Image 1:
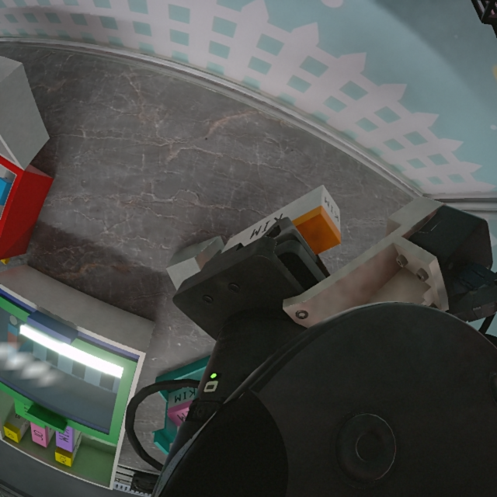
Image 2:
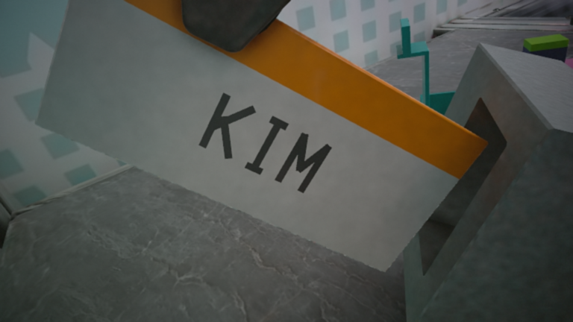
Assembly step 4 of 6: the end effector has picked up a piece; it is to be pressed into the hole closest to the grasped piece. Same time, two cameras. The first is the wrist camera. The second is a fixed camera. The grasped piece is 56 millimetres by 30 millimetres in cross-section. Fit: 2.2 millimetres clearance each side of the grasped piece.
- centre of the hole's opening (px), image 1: (220, 270)
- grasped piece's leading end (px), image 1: (229, 264)
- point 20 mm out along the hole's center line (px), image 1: (237, 264)
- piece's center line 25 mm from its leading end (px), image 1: (247, 255)
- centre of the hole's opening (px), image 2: (451, 189)
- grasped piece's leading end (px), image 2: (415, 192)
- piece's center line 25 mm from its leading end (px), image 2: (359, 164)
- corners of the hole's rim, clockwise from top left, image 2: (480, 96), (508, 143), (423, 277), (416, 216)
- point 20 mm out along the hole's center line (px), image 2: (396, 174)
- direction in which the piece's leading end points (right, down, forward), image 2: [0.88, 0.42, 0.23]
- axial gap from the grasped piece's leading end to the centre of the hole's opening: 11.6 mm
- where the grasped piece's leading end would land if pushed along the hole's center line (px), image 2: (447, 200)
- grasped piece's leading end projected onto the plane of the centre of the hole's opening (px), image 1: (220, 267)
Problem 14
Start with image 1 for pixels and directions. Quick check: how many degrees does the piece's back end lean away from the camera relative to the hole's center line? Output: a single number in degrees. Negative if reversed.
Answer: -21
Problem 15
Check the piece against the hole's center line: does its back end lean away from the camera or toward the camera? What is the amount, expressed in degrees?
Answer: 21° toward
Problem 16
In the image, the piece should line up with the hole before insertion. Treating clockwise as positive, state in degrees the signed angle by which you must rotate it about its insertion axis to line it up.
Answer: +15°
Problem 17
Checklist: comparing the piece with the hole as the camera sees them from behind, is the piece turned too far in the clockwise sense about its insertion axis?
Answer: No
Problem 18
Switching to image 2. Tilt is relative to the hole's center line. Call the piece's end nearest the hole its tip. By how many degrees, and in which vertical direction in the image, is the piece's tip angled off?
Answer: 10° down
